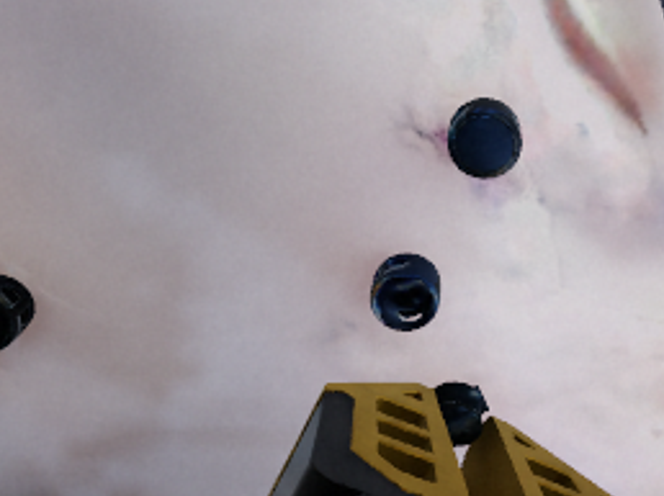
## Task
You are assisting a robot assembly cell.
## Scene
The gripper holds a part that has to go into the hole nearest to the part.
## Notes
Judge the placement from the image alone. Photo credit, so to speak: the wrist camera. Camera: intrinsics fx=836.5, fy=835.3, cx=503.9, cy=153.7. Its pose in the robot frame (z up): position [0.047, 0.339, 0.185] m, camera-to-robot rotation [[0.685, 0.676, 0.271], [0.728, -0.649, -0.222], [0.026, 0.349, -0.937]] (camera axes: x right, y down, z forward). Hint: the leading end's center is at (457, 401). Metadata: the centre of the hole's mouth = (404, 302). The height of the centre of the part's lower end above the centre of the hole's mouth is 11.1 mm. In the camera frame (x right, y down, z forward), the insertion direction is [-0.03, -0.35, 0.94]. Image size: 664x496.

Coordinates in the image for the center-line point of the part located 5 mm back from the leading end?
(454, 418)

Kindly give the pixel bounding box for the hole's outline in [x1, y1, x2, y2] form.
[375, 277, 432, 327]

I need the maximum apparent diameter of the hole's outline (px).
58

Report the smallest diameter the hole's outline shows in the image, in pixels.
49

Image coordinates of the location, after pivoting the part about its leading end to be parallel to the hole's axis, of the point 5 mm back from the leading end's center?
(456, 415)

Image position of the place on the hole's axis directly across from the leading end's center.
(400, 328)

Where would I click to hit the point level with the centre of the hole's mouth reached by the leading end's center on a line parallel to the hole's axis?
(458, 372)

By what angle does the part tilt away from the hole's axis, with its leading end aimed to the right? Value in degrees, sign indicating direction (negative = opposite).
4

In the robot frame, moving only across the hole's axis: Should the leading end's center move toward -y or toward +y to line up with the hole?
+y

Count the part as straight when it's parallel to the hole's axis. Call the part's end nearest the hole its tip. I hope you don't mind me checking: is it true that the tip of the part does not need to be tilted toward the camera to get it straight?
Yes

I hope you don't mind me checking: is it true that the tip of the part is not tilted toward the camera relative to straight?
No

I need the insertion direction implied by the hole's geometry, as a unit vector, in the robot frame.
[0.00, 0.00, -1.00]

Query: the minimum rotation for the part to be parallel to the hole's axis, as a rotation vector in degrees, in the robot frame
[-11, -4, 0]

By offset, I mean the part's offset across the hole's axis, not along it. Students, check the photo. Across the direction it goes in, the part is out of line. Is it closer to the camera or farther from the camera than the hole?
Farther

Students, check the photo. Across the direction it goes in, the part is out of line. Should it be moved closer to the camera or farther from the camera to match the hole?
Closer
